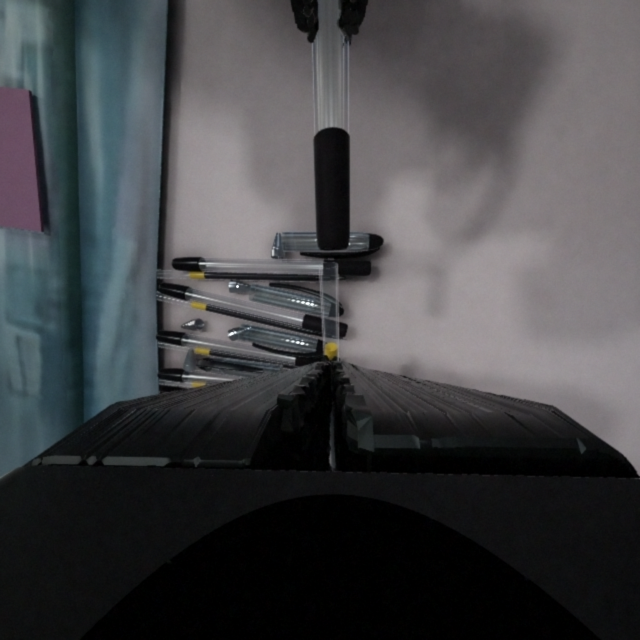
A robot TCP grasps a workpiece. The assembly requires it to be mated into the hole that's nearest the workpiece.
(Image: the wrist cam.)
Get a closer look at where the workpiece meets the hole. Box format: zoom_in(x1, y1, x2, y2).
zoom_in(220, 220, 370, 370)
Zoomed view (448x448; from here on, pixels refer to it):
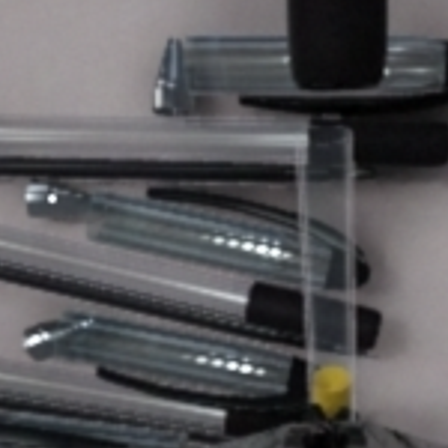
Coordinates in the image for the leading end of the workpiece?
(323,134)
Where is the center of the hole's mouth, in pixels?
(338,86)
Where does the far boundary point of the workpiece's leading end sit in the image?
(323,124)
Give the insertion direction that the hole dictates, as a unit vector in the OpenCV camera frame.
[-0.04, -0.97, -0.23]
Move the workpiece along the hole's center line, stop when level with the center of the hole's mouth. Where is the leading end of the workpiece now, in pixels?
(322,86)
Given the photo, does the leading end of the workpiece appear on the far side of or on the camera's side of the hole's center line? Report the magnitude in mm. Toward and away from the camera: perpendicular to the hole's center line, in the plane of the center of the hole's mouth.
Unclear from this view: probably between 8.0 mm to the camera's side and 14.0 mm to the far side. I'd look again from closer, or from another side.
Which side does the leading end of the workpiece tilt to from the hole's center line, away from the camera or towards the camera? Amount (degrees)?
20° towards
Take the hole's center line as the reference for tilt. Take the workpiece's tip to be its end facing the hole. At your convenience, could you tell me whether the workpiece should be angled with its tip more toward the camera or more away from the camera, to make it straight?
Away
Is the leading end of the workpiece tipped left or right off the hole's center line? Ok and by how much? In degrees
0°
